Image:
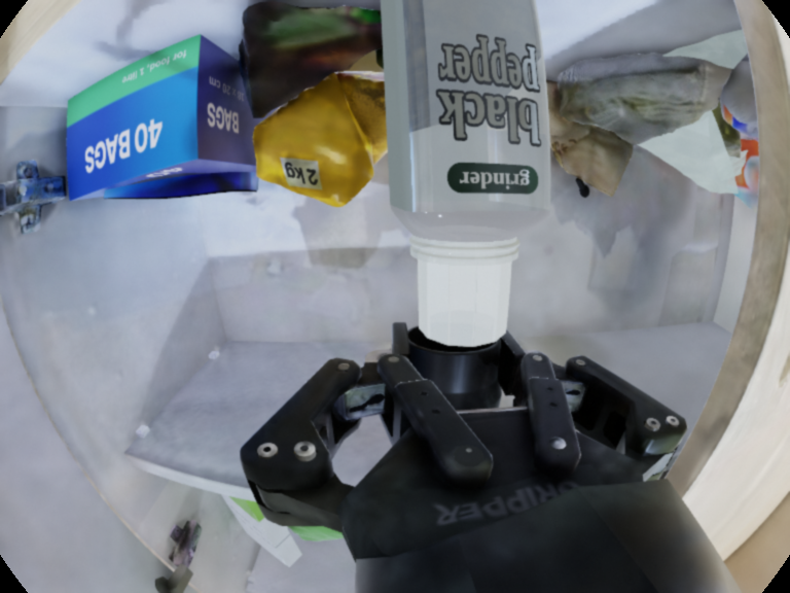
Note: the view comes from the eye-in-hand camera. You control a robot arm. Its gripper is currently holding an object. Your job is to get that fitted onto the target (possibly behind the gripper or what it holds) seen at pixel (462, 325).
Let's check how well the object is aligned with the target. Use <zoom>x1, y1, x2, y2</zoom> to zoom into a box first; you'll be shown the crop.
<zoom>380, 230, 570, 420</zoom>
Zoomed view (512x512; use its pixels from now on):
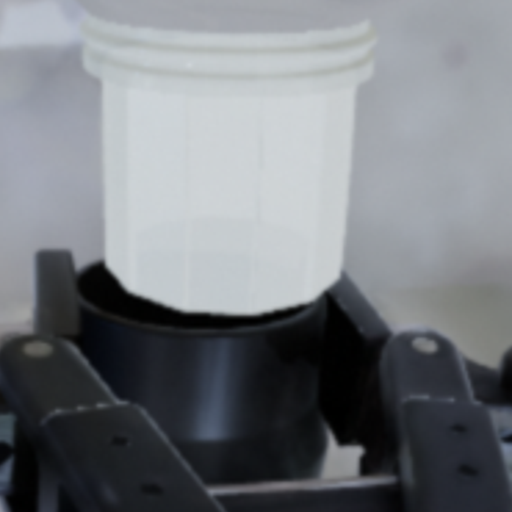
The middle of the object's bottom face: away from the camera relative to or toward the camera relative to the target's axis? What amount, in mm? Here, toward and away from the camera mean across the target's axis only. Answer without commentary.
away, 0.3 mm
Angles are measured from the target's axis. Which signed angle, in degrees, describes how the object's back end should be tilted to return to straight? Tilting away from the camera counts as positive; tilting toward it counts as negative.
+8°
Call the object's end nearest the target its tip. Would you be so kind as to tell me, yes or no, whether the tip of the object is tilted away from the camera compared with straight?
Yes
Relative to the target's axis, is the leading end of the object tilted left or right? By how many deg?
0 deg
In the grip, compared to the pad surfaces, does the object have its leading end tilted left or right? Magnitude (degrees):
left, 1 deg
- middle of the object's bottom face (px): (196, 284)
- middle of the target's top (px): (223, 258)
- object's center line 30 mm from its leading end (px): (187, 433)
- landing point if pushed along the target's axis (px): (196, 256)
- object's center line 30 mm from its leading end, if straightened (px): (189, 421)
